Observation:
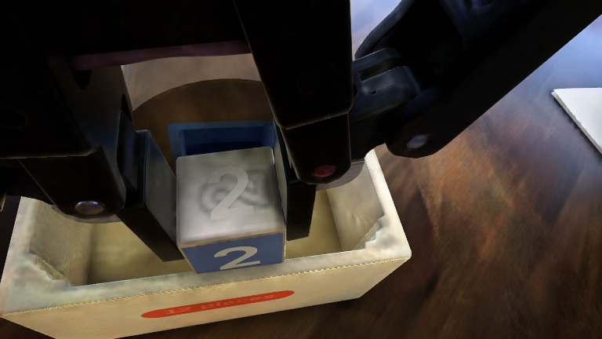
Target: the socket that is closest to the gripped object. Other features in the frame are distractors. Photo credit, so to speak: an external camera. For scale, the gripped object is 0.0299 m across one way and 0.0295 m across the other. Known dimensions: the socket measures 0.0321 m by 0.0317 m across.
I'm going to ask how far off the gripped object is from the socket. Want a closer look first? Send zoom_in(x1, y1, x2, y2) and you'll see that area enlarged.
zoom_in(90, 50, 340, 300)
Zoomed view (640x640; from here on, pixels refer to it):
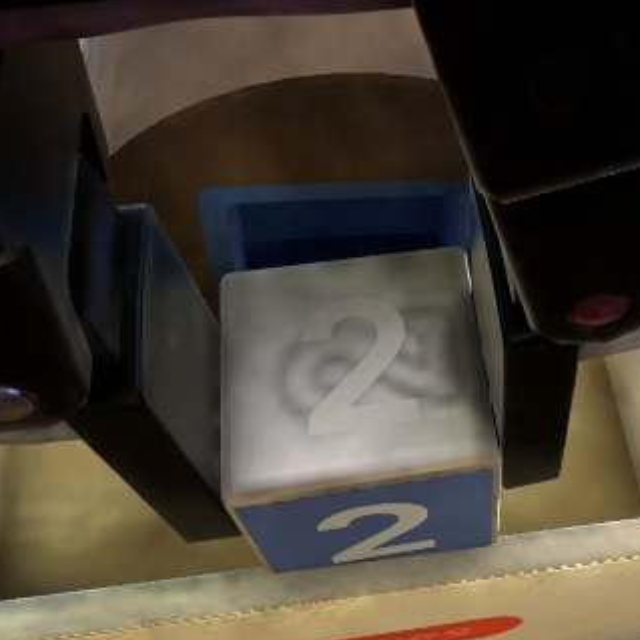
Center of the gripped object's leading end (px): [357, 318]
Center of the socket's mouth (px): [354, 269]
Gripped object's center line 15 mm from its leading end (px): [366, 418]
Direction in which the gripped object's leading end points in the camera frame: [-0.19, -0.83, 0.52]
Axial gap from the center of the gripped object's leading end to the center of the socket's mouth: 9.7 mm
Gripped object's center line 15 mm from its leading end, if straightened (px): [368, 418]
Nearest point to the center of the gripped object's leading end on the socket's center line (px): [360, 327]

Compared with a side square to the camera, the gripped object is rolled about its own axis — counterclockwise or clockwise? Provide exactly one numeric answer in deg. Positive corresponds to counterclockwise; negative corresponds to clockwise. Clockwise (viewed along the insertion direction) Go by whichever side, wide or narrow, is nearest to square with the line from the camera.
3

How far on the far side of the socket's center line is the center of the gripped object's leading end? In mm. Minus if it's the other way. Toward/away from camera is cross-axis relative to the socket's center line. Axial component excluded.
-2.4

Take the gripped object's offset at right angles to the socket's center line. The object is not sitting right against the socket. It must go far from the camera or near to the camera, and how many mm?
Far from the camera, by 2.4 mm.

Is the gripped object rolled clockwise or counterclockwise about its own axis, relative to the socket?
Counterclockwise

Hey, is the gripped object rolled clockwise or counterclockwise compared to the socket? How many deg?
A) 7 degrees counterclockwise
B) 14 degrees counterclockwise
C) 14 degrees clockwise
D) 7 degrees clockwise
A

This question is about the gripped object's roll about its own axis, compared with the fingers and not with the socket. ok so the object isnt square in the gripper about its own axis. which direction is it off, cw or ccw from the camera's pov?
cw

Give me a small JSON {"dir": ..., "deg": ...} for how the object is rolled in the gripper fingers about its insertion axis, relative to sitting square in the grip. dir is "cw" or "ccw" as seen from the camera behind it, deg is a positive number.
{"dir": "cw", "deg": 2}
